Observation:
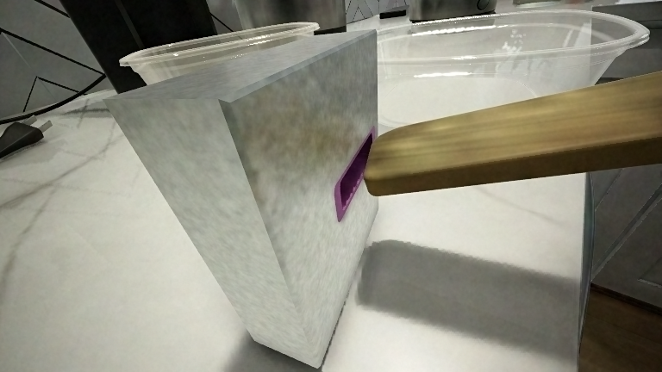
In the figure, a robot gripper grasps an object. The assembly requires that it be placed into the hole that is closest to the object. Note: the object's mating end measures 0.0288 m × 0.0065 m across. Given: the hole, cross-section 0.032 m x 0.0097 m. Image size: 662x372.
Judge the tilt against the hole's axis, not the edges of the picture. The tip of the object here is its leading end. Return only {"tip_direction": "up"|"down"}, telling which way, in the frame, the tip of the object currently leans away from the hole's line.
{"tip_direction": "down"}
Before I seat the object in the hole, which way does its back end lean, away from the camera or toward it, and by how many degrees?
Toward the camera, by 6 degrees.
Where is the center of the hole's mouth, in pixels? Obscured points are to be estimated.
(359, 167)
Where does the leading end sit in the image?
(369, 160)
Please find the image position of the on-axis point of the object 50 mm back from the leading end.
(601, 123)
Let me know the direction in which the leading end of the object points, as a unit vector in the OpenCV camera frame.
[-0.87, 0.10, 0.48]
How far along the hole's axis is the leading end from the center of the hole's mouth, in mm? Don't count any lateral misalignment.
3.1 mm
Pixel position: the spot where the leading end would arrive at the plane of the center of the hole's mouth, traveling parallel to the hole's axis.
(359, 159)
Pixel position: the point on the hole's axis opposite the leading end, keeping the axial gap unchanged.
(369, 168)
